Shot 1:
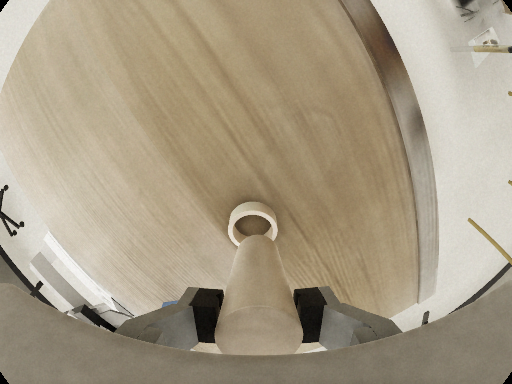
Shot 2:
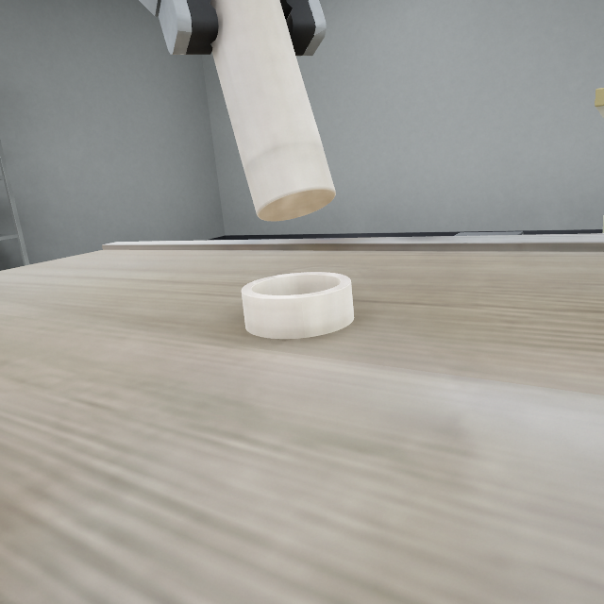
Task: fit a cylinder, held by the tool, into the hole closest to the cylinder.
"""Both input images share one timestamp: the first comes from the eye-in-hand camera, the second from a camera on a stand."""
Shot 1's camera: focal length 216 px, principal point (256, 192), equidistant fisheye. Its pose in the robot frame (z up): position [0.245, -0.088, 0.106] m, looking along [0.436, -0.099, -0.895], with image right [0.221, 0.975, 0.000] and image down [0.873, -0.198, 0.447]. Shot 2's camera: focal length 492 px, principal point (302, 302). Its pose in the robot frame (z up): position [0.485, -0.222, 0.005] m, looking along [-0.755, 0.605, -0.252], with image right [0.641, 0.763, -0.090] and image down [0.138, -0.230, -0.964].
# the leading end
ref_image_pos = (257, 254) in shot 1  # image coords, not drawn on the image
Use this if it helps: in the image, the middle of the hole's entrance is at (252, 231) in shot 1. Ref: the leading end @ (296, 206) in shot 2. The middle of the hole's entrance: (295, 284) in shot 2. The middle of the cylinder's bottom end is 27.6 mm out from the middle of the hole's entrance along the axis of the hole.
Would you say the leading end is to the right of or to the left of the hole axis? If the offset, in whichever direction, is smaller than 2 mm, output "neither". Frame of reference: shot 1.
Right
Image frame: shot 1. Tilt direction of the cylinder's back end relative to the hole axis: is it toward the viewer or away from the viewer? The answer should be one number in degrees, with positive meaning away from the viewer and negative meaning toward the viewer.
-23
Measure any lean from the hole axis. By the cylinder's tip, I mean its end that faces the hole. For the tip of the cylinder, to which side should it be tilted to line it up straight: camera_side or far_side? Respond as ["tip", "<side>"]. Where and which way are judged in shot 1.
["tip", "camera_side"]
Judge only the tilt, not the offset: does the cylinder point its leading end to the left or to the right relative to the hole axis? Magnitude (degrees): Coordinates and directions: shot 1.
1° right
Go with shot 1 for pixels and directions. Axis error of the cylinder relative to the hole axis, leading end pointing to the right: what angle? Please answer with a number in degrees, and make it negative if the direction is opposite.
1
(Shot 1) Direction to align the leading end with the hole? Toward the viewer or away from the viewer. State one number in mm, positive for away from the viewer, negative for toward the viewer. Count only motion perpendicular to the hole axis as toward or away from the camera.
0.9
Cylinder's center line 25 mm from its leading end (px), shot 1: (257, 268)
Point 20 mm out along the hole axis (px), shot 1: (252, 248)
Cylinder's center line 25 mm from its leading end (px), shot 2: (278, 141)
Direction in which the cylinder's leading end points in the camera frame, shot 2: [0.27, 0.96, -0.11]
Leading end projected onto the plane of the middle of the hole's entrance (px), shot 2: (303, 282)
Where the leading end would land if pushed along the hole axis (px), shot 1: (257, 231)
